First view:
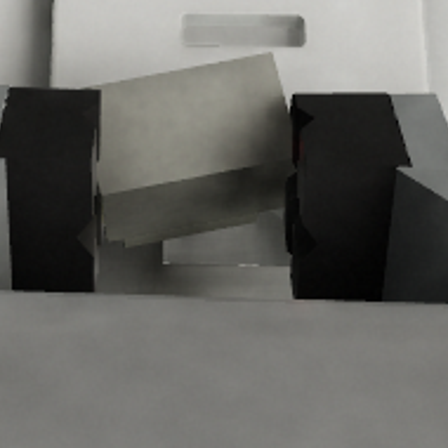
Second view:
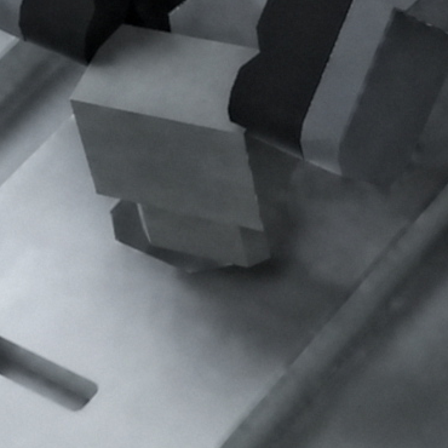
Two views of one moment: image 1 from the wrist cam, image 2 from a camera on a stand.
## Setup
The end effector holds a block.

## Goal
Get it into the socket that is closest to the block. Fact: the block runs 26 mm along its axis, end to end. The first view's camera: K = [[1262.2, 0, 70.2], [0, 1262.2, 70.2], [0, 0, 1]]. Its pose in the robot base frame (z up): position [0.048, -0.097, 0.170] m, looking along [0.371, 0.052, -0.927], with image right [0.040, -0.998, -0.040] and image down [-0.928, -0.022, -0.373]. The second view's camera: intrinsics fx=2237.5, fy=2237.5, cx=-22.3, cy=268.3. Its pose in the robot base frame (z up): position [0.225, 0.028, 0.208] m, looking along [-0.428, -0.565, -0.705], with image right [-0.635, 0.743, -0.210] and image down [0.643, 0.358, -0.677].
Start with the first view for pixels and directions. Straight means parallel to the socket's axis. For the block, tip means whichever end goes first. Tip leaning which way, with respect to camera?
Toward the camera.
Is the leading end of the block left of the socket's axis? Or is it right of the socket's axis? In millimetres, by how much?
Left, 7.2 mm
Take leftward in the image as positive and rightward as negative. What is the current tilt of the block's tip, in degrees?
-2°
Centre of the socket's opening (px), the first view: [238, 225]
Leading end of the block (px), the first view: [183, 204]
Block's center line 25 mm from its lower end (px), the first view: [188, 126]
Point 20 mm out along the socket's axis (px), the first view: [253, 178]
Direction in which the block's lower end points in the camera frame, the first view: [0.06, 0.42, 0.90]
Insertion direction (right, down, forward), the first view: [0.04, 0.37, 0.93]
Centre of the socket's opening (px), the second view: [177, 228]
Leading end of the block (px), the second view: [212, 231]
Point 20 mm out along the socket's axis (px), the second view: [151, 109]
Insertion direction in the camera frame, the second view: [0.21, 0.68, 0.70]
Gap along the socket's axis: 4.4 mm
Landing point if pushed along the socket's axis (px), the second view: [217, 256]
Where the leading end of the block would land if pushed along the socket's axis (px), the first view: [181, 213]
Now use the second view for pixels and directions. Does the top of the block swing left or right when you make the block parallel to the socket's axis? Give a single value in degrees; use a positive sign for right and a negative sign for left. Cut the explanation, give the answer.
1
